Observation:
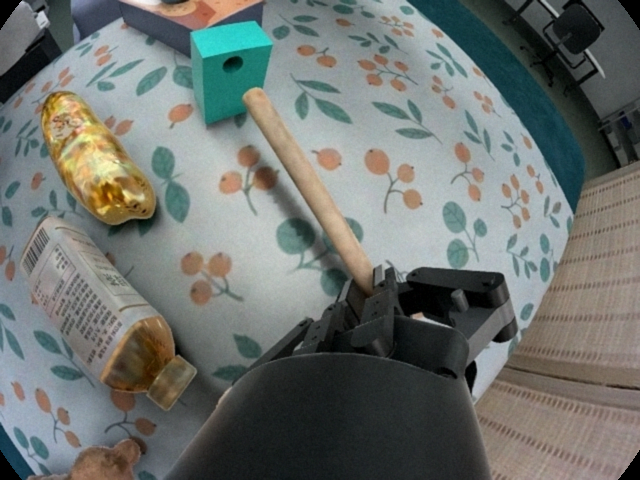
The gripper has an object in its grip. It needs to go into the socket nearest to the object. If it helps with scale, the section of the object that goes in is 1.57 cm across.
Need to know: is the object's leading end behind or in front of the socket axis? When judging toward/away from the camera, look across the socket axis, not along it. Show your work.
Leading end at (249, 91), socket at (233, 64)
Gap along the axis ≈ 34.8 mm
Pushed straight in, it lands at (232, 62)
Its miss has a component of 1.8 px toward the viewer
Scale that way ≈ 0.9 px/mm
Offset = 1.8 / 0.9 = 2.0 mm
=> In front

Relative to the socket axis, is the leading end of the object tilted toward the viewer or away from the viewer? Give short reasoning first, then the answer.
If it were straight, the object would be seen about 51° from end-on
It's seen about 64° from end-on
Its back end leans 64 - 51 = 13° away from the viewer, so its leading end points toward the viewer
=> Toward

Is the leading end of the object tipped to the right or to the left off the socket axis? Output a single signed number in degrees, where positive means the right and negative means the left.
-3

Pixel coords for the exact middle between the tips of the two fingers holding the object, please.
(370, 288)

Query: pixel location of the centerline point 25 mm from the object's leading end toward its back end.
(267, 119)

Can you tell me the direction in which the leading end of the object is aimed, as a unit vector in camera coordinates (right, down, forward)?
[-0.53, -0.83, -0.17]

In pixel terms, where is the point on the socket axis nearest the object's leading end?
(249, 93)

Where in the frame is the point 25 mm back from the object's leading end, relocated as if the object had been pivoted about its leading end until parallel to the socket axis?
(264, 117)

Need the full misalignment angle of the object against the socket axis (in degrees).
14
